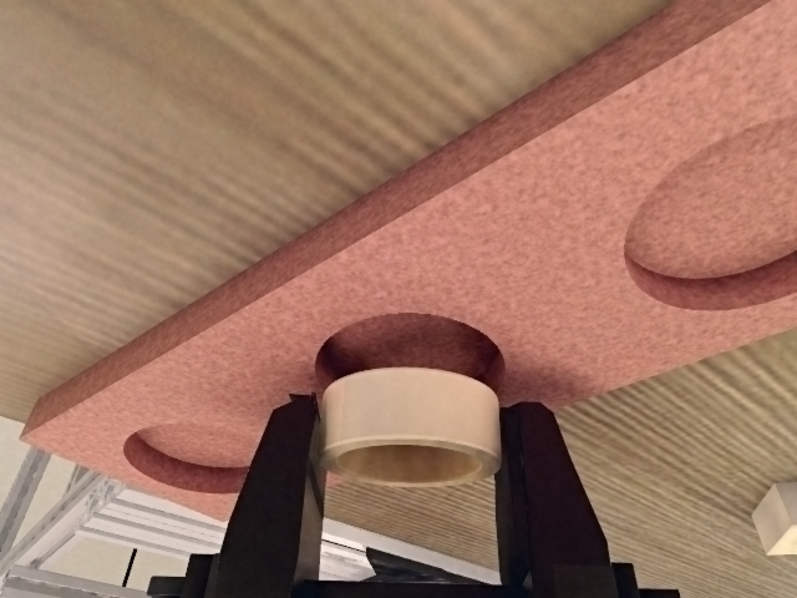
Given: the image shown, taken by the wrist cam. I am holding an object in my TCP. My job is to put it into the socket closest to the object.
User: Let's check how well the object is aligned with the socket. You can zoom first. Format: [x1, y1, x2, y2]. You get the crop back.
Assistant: [230, 160, 590, 520]
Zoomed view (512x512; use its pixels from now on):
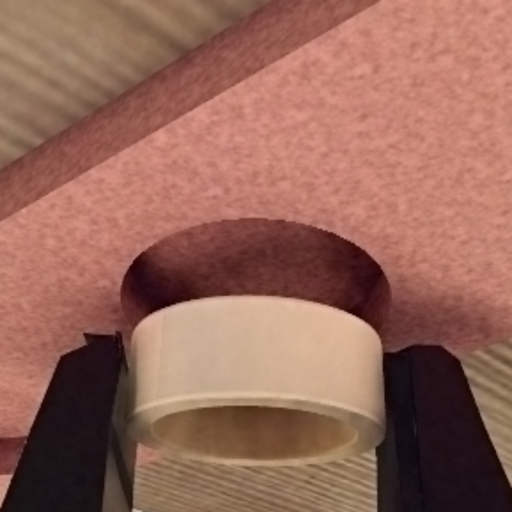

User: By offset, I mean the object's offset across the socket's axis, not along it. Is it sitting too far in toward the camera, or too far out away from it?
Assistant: Too far out away from it

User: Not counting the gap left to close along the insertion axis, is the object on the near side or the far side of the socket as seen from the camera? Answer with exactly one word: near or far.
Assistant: far

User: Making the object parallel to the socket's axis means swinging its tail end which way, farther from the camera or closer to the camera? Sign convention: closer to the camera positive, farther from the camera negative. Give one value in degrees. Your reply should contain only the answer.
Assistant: 11

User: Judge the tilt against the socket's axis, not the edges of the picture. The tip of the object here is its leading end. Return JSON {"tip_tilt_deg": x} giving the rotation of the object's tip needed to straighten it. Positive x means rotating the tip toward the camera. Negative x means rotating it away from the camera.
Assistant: {"tip_tilt_deg": -11}
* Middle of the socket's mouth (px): (255, 305)
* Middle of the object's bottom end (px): (256, 343)
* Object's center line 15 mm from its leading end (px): (254, 435)
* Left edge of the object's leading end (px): (132, 340)
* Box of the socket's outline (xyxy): [120, 219, 391, 374]
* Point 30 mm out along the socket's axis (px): (255, 481)
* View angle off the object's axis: 69°
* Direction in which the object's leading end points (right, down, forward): [0.03, -0.86, 0.50]
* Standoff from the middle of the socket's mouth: 5.5 mm
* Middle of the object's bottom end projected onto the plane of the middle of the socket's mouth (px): (256, 315)
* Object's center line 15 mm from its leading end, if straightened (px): (256, 428)
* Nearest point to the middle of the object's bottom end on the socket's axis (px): (255, 334)
